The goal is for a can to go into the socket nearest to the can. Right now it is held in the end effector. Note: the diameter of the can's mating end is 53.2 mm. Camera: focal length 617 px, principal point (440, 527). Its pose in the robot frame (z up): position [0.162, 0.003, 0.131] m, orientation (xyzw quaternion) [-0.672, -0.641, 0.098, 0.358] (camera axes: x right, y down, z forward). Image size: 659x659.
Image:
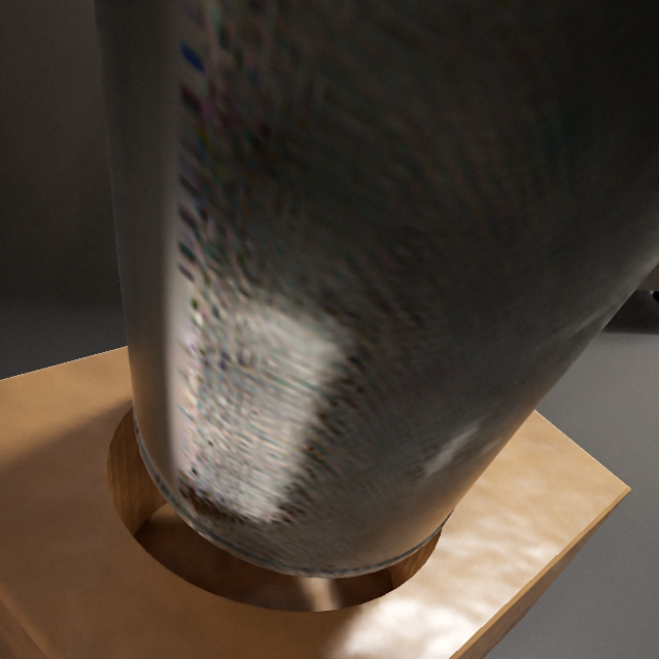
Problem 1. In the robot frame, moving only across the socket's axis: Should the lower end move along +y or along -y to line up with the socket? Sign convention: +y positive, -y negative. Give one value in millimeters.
-2.4
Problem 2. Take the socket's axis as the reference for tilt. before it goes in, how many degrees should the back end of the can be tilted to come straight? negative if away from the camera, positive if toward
-12°
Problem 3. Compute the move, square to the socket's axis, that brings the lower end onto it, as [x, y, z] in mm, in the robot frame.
[3.0, -2.4, 0.0]
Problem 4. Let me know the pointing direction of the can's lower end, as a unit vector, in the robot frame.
[-0.22, -0.02, -0.98]
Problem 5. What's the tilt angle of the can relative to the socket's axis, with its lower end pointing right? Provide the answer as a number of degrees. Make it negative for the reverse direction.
-3
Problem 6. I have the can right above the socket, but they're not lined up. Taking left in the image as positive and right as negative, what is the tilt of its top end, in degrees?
-3°
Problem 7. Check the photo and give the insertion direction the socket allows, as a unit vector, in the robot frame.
[0.00, 0.00, -1.00]
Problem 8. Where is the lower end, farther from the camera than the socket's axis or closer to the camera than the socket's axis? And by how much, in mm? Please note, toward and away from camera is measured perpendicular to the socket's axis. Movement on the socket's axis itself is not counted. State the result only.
3.4 mm farther
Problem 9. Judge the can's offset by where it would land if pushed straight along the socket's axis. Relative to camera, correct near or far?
Near
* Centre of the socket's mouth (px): (291, 470)
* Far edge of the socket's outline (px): (314, 372)
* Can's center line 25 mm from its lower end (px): (350, 321)
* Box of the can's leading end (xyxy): [133, 300, 460, 580]
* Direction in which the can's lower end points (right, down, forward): [-0.37, 0.42, 0.83]
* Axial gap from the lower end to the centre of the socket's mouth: 7.6 mm
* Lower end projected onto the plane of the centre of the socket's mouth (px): (304, 459)
